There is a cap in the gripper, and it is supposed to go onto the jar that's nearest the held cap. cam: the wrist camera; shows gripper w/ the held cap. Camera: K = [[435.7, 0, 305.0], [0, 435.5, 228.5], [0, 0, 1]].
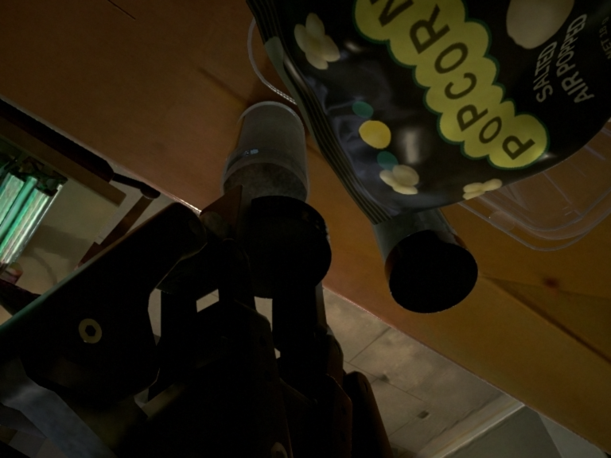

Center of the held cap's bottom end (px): [275, 239]
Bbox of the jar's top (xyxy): [225, 158, 304, 229]
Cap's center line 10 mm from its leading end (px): [275, 256]
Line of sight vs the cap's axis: 40 degrees
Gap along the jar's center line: 27.5 mm
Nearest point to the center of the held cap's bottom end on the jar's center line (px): [262, 226]
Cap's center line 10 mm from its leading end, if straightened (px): [274, 253]
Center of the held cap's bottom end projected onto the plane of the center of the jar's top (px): [276, 207]
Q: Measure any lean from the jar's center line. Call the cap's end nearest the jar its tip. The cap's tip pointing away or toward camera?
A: toward
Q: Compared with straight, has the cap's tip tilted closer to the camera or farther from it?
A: Closer to the camera.
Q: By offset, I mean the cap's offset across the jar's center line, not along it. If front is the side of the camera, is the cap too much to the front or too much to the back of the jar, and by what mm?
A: Too much to the back, 6.1 mm.
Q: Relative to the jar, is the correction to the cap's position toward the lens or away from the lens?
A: Toward the lens
